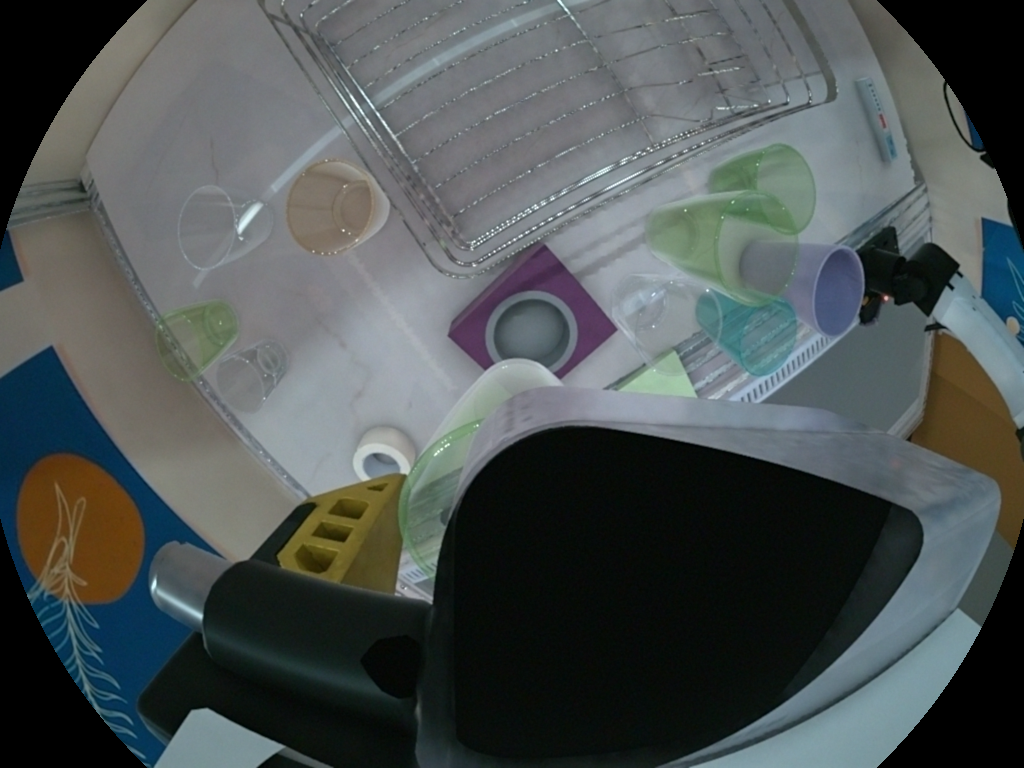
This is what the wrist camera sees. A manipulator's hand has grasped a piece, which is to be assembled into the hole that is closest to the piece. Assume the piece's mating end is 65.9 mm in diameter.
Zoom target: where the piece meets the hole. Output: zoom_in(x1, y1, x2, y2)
zoom_in(420, 270, 640, 490)
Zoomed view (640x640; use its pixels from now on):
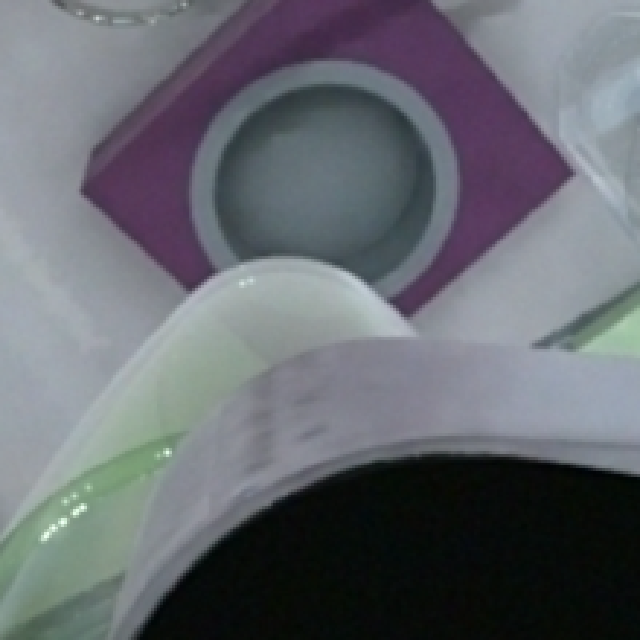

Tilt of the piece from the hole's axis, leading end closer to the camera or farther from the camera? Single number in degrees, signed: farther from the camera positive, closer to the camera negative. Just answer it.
11

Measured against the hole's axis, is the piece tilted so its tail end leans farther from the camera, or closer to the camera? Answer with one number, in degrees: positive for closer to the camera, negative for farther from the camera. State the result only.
11

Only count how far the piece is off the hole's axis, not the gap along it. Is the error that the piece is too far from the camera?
Yes

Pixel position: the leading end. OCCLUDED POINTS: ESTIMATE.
x=284, y=382

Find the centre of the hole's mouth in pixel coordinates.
x=326, y=193

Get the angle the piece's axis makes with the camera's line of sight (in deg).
18

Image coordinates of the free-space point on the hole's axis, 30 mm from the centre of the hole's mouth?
x=340, y=228

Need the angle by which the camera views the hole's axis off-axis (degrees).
20

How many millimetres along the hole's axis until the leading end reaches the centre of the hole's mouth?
Hard to tell from this far: roughly 57 to 90 mm. A closer look would settle it.

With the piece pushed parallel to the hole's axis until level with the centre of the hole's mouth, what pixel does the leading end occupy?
x=260, y=254
